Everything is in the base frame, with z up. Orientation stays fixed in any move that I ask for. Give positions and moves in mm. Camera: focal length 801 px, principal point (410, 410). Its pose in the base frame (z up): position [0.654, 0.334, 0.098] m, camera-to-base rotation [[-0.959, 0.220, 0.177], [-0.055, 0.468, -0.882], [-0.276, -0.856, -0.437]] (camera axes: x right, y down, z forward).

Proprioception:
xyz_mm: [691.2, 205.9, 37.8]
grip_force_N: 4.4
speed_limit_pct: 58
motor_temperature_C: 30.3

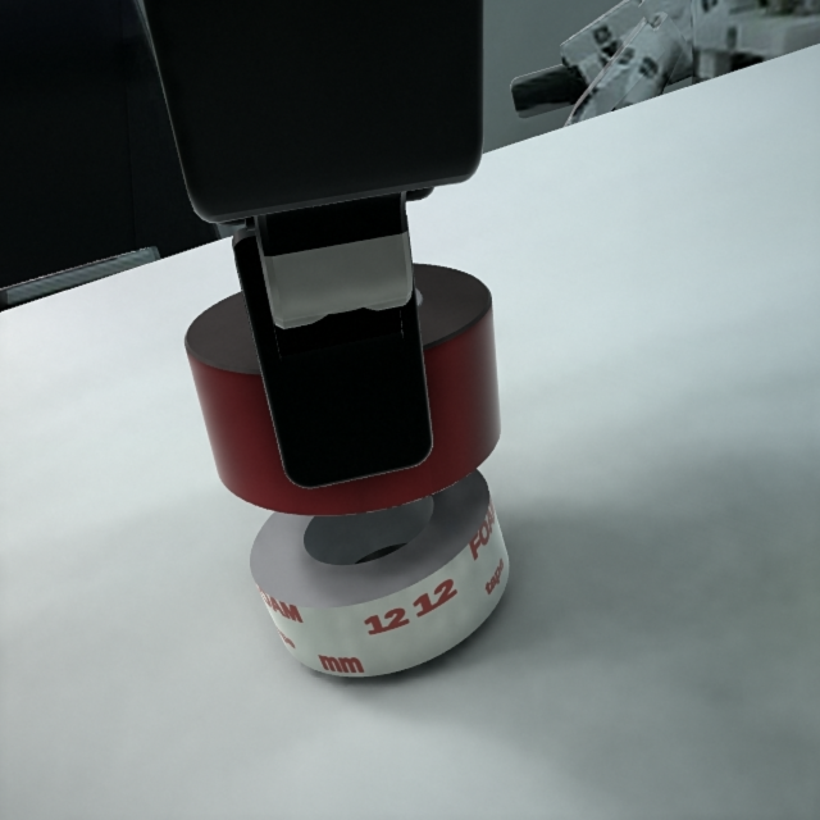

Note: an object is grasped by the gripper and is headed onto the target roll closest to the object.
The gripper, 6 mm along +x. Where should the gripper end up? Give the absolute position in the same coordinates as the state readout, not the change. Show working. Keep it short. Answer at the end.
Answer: Now at [691.2, 205.9, 37.8]
Move by [6.0, 0.0, 0.0]
x: 691.2 + 6.0 = 697.2
y: 205.9 + 0.0 = 205.9
z: 37.8 + 0.0 = 37.8
=> [697.2, 205.9, 37.8]
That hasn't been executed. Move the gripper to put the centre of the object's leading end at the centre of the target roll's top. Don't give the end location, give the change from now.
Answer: [1.4, 8.8, -12.9]
